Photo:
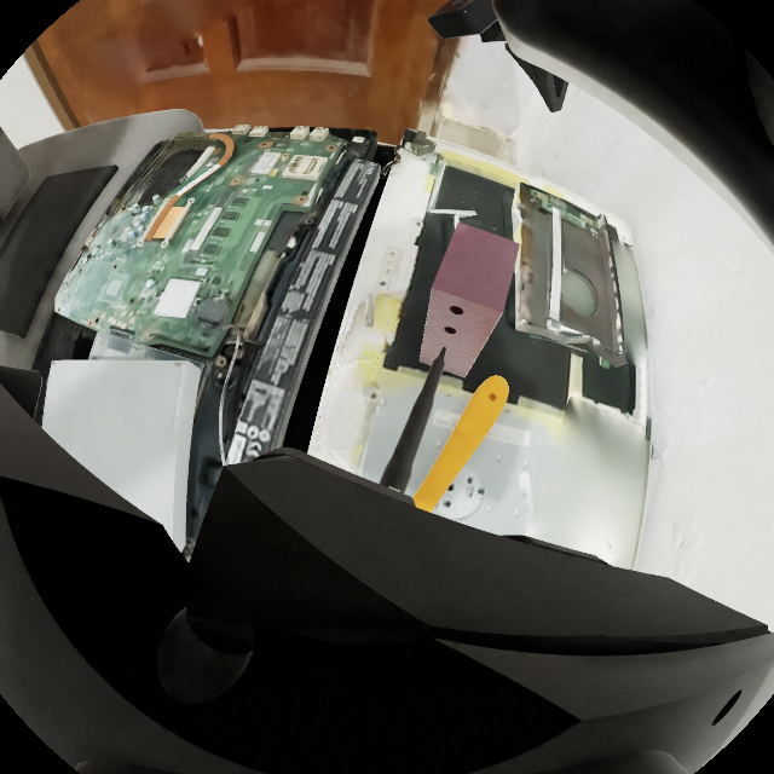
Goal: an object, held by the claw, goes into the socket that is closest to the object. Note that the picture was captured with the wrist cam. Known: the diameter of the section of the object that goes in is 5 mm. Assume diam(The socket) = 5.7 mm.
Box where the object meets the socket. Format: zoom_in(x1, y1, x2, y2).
zoom_in(370, 260, 530, 420)
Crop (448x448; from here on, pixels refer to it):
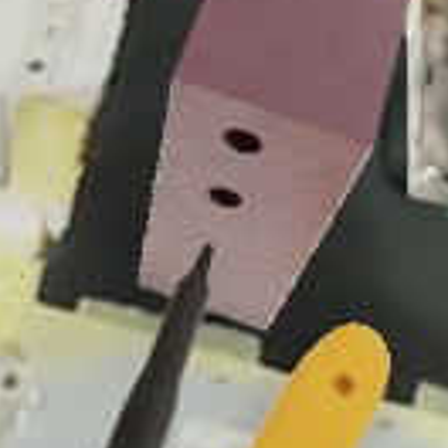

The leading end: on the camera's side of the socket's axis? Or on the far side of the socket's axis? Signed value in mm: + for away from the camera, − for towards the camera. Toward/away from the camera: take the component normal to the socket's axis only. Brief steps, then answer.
Leading end at (208, 246), socket at (242, 141)
Gap along the axis ≈ 15.2 mm
Pushed straight in, it lands at (240, 156)
Its miss has a component of 14.5 px away from the camera
Scale that way ≈ 3.63 px/mm
Offset = 14.5 / 3.63 = 4.0 mm
Final answer: 4.0

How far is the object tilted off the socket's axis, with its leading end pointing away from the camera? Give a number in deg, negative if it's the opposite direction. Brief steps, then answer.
If it were straight, the object would be seen about 65° from end-on
It's seen about 61° from end-on
Its tail end leans 65 - 61 = 4° towards the camera, so its leading end points away from the camera
Final answer: 4

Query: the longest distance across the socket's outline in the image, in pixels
41 px

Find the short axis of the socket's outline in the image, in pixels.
21 px

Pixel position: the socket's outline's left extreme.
(223, 134)

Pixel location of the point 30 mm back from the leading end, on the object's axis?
(136, 445)

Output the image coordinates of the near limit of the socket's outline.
(246, 131)

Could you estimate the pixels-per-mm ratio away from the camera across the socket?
3.7

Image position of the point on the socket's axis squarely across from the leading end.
(210, 233)
